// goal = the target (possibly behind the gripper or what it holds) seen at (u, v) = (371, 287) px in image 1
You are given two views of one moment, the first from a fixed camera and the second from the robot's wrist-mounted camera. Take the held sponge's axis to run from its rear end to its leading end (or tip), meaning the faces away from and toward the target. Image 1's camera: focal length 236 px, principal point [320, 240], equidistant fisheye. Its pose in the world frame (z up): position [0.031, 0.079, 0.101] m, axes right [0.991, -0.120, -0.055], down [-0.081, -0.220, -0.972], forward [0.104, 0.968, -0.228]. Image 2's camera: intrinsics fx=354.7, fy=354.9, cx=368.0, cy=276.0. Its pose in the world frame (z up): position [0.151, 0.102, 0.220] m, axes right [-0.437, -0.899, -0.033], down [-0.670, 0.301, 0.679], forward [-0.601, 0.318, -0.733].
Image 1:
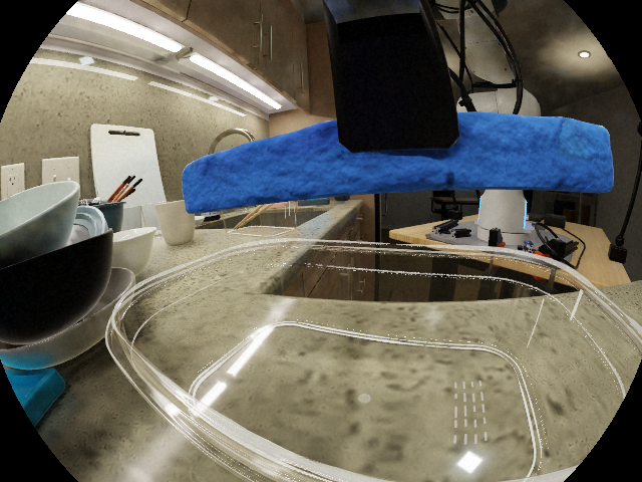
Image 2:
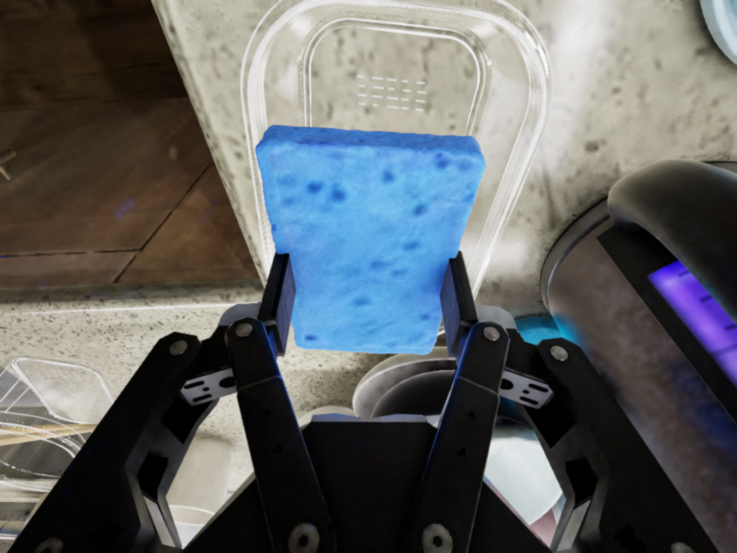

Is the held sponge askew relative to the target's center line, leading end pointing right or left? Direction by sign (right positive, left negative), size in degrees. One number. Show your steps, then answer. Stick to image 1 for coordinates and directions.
Leading end at [396, 190]
10 mm back along its center line: [393, 159]
If it were straight, that would be at [395, 159]
The difference has a component of 1.7 px left
At about 3.08 px/mm, that's 1.7 / 3.08 = 0.6 mm
Its rear end leans asin(0.6 / 10) = 3° that way, so its leading end points right
Answer: +3
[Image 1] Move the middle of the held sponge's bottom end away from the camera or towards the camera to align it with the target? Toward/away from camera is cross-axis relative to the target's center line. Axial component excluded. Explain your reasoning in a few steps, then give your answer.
Image 1: leading end at [396, 190], target at [371, 287]
Image 2: leading end at [368, 255], target at [381, 229]
Let g be the gap along the axis, d the offset away from image 1's camera, and s the offset to the right in image 1
s ≈ 8.1 mm
In image 1 it looks 30.5 mm out along the axis: 0.91 g + 0.42 d - 0.02 s = 30.5
In image 2 it looks -5.6 mm across the axis (right is positive): -1.0 d - 0.05 s = -5.6
Solving: g = 31.3 mm, d = 5.2 mm
Answer: Towards
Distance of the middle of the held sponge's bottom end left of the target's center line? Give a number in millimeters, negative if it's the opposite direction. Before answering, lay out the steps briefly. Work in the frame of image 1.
Leading end at [396, 190], target at [371, 287]
Gap along the axis ≈ 31.5 mm
Pushed straight in, it lands at [394, 281]
Its miss has a component of 23.3 px right
Scale that way ≈ 2.9 px/mm
Offset = 23.3 / 2.9 = 8.0 mm
Answer: -8.0
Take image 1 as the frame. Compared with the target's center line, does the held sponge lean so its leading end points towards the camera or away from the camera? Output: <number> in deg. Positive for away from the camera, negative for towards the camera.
-1
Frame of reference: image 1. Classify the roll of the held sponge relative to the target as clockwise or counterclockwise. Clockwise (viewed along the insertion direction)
Counterclockwise
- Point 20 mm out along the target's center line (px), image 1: [371, 228]
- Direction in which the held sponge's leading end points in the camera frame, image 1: [0.10, 0.97, 0.20]
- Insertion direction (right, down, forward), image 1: [0.06, 0.97, 0.23]
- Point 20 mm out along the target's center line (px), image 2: [380, 253]
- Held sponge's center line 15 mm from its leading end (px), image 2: [366, 280]
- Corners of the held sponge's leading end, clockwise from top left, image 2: [263, 122], [483, 133], [430, 334], [301, 328]
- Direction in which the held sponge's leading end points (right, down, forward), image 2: [0.04, -0.72, 0.70]
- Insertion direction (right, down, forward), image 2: [0.03, -0.68, 0.73]
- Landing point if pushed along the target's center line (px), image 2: [370, 216]
